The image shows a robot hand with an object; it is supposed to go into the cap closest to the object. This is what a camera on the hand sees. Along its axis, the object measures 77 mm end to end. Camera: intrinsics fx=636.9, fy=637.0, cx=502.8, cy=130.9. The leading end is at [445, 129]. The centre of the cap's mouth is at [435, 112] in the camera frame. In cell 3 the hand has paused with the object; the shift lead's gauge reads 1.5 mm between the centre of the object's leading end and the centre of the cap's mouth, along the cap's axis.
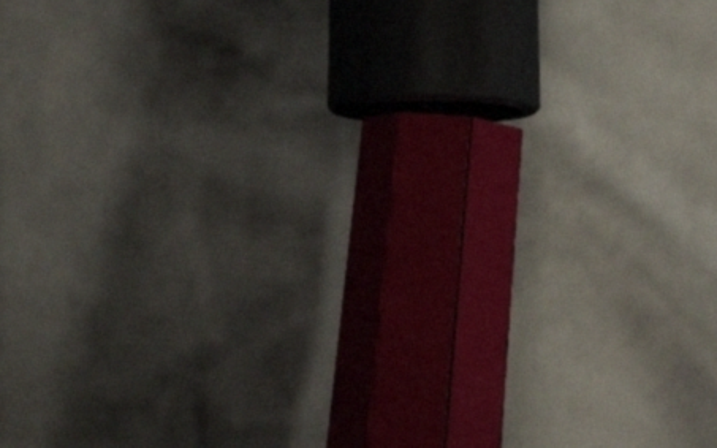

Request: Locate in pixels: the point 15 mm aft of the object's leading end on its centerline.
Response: [427, 329]
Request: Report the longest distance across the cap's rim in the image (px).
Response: 178
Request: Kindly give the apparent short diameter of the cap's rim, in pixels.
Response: 23
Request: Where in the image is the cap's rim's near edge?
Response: [435, 99]
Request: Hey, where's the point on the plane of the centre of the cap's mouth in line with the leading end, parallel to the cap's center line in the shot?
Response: [445, 109]
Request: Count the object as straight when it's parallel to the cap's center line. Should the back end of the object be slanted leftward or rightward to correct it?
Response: It should be slanted rightward.
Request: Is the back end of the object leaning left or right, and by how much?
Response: Left, 5.1°
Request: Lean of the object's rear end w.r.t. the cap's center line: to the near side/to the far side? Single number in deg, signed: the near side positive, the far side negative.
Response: 3.6
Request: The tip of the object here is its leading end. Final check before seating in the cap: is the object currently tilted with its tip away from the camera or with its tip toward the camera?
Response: It is tilted with its tip 3.6° away from the camera.
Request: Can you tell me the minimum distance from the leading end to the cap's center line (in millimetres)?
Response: 2
